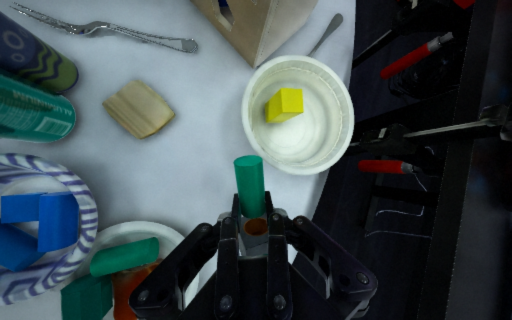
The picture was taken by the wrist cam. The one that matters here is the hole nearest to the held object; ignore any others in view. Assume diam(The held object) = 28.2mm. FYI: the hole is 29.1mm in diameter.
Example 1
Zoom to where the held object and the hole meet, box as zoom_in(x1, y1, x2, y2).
zoom_in(180, 150, 310, 280)
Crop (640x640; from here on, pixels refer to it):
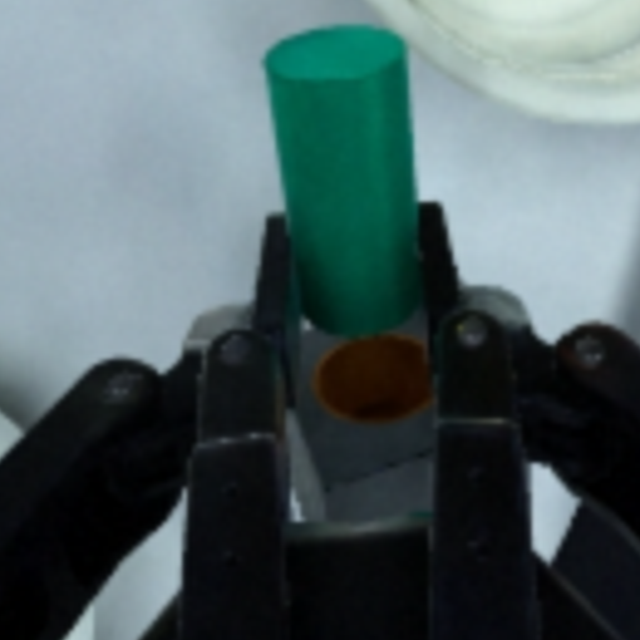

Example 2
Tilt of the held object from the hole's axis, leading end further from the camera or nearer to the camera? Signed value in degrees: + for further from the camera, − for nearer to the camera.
7
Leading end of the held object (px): (361, 293)
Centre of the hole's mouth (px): (378, 374)
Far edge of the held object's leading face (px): (357, 254)
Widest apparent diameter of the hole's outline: 123 px
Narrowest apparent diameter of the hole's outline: 83 px
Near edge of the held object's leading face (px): (364, 338)
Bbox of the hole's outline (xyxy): [317, 336, 440, 420]
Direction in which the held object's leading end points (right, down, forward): [0.08, 0.92, 0.37]
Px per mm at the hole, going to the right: 4.2
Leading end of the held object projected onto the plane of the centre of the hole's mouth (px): (369, 383)
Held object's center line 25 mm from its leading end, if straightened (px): (351, 191)
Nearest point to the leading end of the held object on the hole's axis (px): (370, 285)
